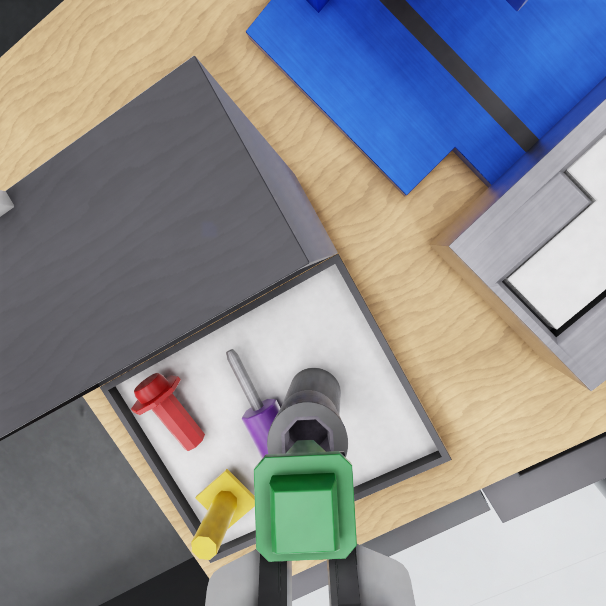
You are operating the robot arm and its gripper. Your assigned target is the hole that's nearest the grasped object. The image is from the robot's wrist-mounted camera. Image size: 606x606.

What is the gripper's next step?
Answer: Shift the grasped object 3.2 mm up in the image. Then slide it straight in.
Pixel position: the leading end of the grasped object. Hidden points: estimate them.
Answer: (306, 460)
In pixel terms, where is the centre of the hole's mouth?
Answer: (307, 443)
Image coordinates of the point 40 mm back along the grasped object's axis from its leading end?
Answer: (304, 509)
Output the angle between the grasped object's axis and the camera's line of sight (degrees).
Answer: 15 degrees
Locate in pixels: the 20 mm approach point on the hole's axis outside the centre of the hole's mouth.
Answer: (307, 457)
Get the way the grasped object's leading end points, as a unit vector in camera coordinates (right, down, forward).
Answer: [0.02, 0.11, 0.99]
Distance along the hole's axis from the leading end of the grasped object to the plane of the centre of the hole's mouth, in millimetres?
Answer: Hard to tell when looking along the axis: probably 2 to 18 mm. A look from the side would settle it.
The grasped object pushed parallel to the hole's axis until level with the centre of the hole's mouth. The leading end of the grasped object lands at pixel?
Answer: (306, 452)
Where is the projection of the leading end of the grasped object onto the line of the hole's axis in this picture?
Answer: (307, 450)
